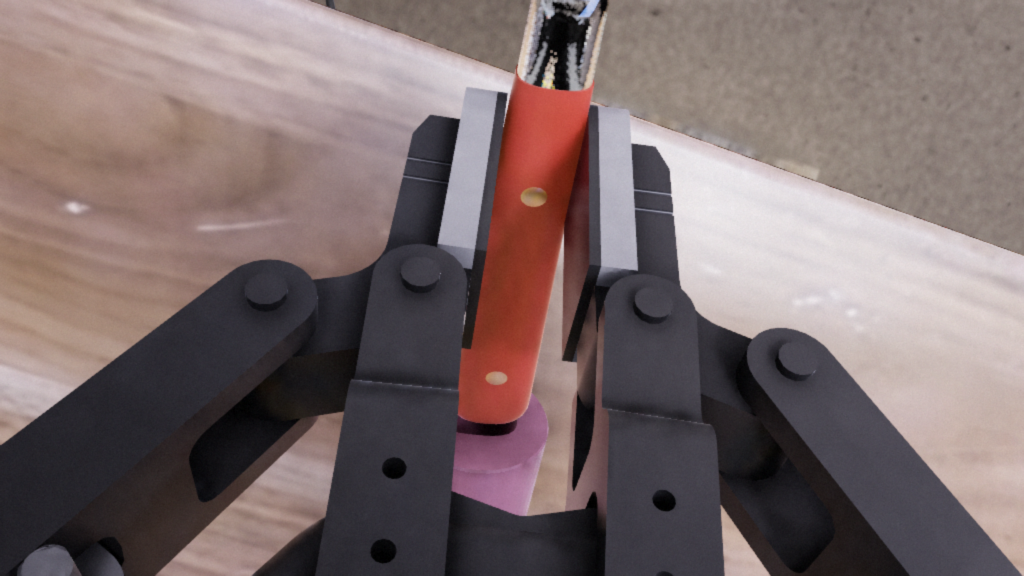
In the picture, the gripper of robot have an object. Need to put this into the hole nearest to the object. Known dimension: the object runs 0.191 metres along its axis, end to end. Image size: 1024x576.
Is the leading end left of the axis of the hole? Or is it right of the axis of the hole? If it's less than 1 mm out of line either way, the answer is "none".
right
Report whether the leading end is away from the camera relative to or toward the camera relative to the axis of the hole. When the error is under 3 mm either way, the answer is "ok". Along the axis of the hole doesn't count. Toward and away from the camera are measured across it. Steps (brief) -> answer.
Leading end at (485, 412), hole at (475, 415)
Gap along the axis ≈ 6.4 mm
Pushed straight in, it lands at (481, 433)
Its miss has a component of 16.6 px toward the camera
Scale that way ≈ 3.11 px/mm
Offset = 16.6 / 3.11 = 5.3 mm
So: toward
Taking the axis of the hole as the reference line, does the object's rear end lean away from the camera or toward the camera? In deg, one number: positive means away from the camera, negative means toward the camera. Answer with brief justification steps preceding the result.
If it were straight, the object would be seen about 47° from end-on
It's seen about 36° from end-on
Its rear end leans 47 - 36 = 11° toward the camera, so its leading end points away from the camera
So: -11
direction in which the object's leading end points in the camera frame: [-0.14, 0.68, 0.72]
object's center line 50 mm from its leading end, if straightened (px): (525, 219)
